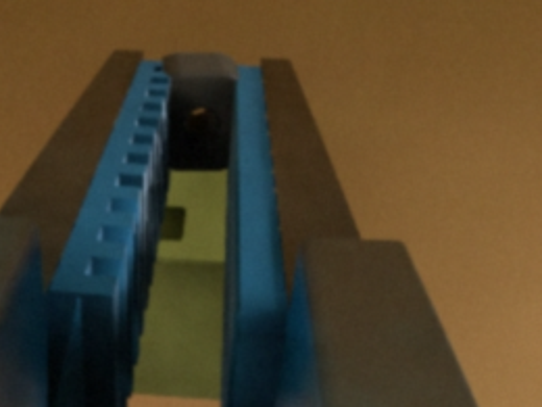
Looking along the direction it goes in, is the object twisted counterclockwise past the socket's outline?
Yes.
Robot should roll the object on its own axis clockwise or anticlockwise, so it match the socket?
clockwise
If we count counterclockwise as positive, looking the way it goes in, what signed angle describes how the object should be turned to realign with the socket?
-8°
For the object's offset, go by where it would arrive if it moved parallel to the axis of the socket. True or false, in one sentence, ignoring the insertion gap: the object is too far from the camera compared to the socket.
False, it is not too far from the camera.
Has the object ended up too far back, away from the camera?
No
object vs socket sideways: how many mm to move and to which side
6.2 mm, left
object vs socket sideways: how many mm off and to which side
6.2 mm, right
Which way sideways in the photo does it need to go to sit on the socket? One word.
left
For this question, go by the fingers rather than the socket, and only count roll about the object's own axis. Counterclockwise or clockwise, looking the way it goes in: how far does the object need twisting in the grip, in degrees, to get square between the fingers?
clockwise, 8 degrees
